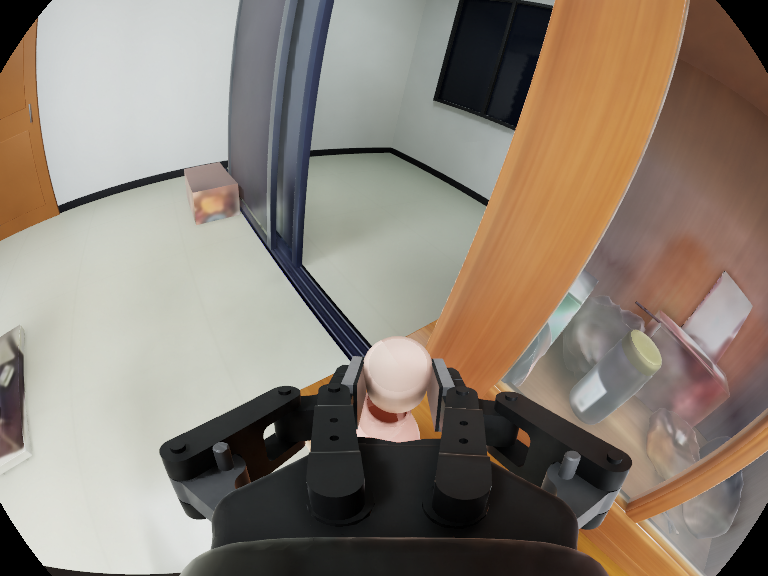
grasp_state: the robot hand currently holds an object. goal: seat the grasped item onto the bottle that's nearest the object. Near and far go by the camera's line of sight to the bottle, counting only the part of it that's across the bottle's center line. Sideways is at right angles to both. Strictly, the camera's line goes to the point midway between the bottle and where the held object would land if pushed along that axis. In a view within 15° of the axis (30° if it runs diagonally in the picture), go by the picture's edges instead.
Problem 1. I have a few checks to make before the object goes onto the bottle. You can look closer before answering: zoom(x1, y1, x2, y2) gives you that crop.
zoom(350, 340, 470, 460)
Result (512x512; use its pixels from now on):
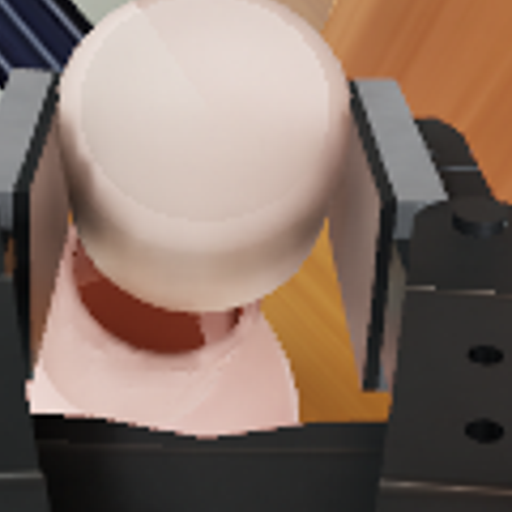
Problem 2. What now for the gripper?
Swing the object's upper end 7 degrees right and 15 degrees away from the camera, pivoting on its bottom. Shift the object 1.5 mm toward the camera. Then push it straight on.
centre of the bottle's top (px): (162, 271)
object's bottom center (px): (198, 188)
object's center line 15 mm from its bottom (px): (202, 145)
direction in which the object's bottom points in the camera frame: [0.01, 0.62, 0.79]
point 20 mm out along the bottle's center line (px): (194, 202)
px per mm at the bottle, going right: 7.0
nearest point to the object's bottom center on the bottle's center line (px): (196, 197)
